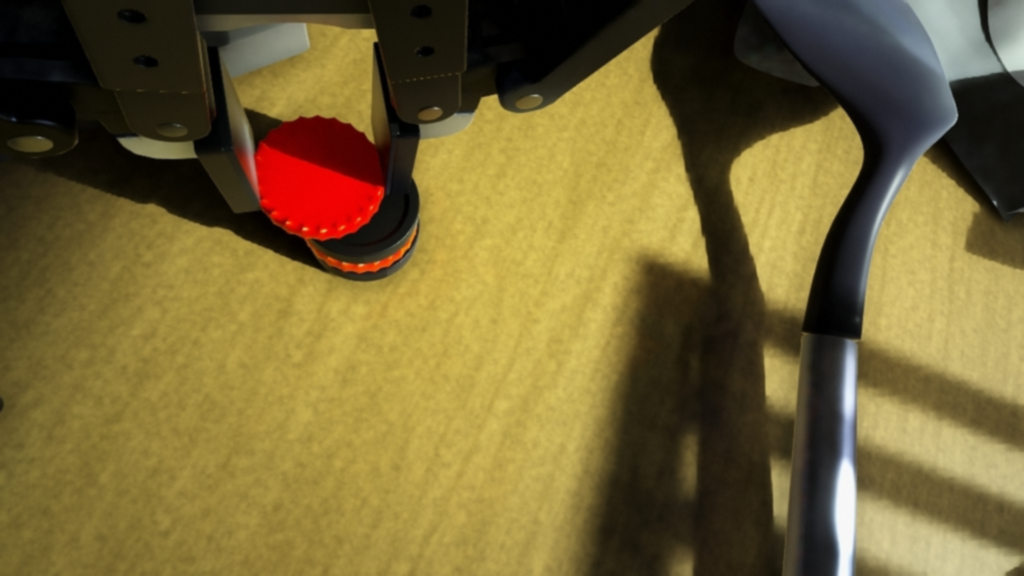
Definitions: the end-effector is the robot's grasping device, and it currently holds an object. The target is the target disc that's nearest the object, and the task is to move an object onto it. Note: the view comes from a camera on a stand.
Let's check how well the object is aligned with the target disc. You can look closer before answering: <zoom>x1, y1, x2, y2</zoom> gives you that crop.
<zoom>120, 0, 490, 370</zoom>
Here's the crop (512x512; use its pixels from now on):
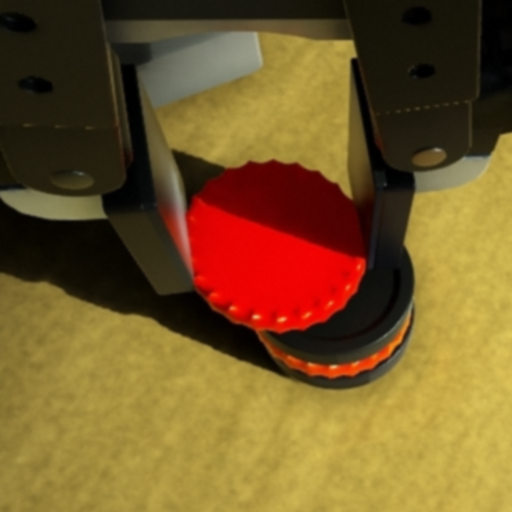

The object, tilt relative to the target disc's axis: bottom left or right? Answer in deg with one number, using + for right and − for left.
-1

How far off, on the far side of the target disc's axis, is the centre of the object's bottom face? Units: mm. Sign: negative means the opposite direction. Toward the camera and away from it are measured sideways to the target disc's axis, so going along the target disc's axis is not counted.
+5

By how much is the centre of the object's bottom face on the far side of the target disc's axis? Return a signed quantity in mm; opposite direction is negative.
+5
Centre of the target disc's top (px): [330, 276]
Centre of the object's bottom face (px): [278, 253]
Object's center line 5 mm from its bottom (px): [275, 241]
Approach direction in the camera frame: [-0.20, 0.29, 0.94]
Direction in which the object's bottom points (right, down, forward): [-0.24, 0.25, 0.94]
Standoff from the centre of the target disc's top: 3 mm
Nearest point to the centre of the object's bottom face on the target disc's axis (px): [329, 270]
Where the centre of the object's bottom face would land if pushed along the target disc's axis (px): [279, 259]
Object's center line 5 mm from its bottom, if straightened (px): [275, 240]
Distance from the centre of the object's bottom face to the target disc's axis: 10 mm
